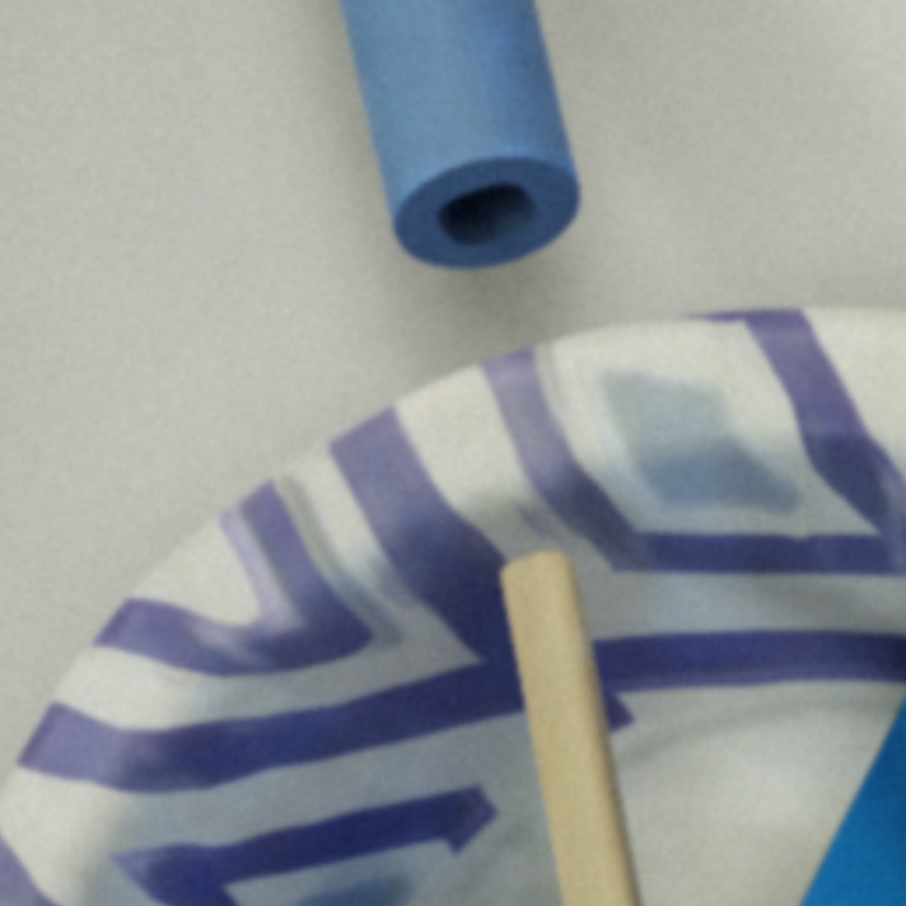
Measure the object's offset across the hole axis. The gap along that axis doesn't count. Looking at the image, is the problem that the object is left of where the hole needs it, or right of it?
It's left of it.
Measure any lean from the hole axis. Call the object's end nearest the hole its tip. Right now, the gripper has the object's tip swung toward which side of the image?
Right
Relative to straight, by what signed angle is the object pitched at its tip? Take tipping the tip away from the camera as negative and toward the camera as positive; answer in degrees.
-6.4°
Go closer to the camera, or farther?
Farther.
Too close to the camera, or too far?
Too close.
